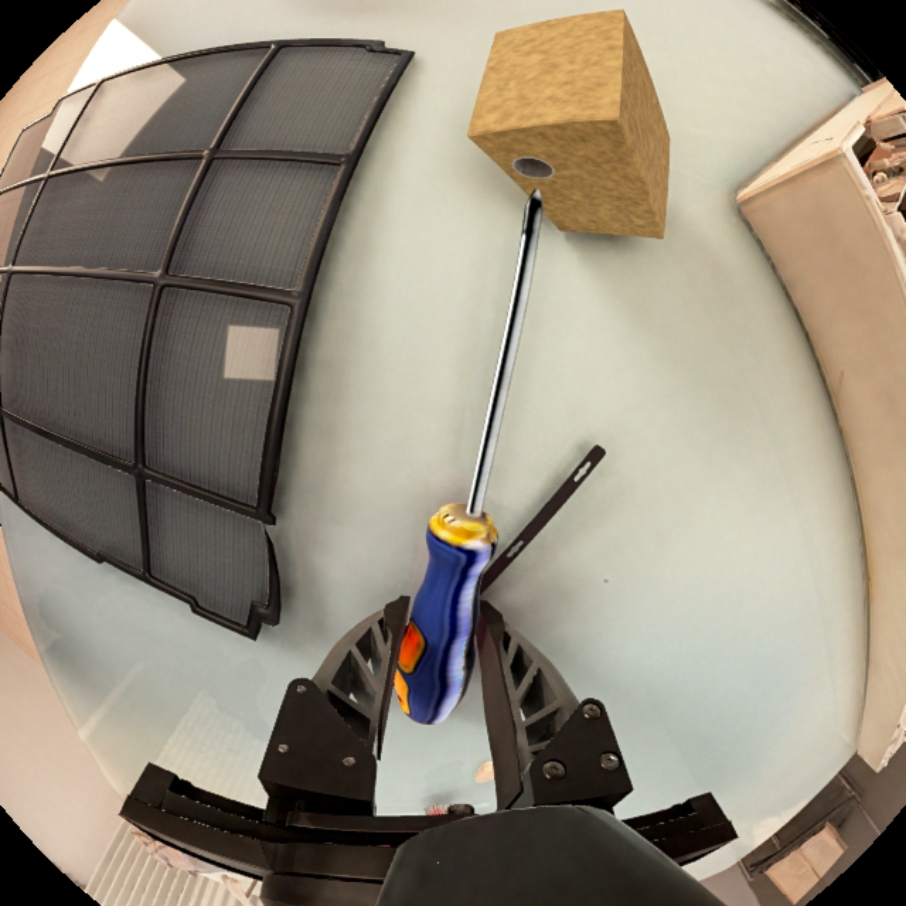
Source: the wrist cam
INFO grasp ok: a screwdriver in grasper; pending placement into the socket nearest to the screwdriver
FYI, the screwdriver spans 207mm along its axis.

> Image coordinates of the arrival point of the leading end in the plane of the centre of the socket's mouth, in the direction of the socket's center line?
(541, 169)
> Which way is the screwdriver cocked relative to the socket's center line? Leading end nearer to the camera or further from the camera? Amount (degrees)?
nearer, 8 degrees
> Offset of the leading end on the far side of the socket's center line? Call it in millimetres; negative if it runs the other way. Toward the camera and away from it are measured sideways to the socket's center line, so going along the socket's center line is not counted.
0
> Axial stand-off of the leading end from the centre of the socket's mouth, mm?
7 mm
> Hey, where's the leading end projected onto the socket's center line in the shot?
(529, 188)
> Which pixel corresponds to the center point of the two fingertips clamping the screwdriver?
(441, 615)
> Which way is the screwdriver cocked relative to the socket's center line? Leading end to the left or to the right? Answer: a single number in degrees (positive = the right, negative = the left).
-1
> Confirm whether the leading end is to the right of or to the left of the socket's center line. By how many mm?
right, 2 mm
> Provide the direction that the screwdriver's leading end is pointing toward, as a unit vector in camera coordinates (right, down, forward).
[0.17, -0.93, -0.33]
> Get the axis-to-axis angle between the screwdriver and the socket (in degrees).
8 degrees
